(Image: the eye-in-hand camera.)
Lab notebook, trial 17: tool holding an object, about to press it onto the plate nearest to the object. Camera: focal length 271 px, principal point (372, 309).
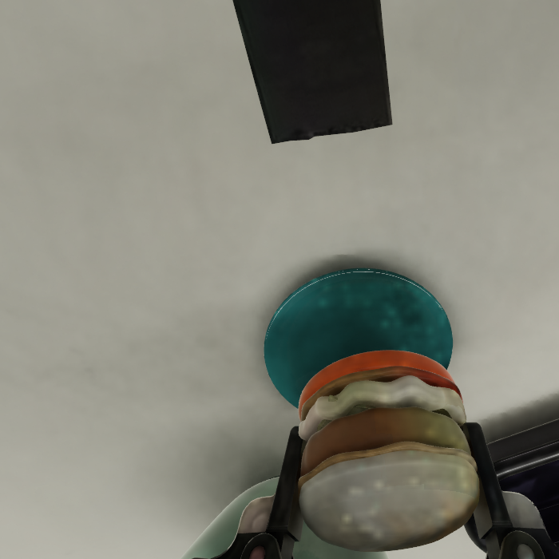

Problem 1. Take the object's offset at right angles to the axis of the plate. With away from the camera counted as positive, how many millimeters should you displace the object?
-13 mm
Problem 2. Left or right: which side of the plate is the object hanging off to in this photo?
right
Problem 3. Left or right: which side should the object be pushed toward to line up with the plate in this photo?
left
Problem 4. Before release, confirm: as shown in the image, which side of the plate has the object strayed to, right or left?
Right
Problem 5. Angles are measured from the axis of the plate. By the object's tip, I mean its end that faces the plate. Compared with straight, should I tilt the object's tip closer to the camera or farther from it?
Farther from the camera.
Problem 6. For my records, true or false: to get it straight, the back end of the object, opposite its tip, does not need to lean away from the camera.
True
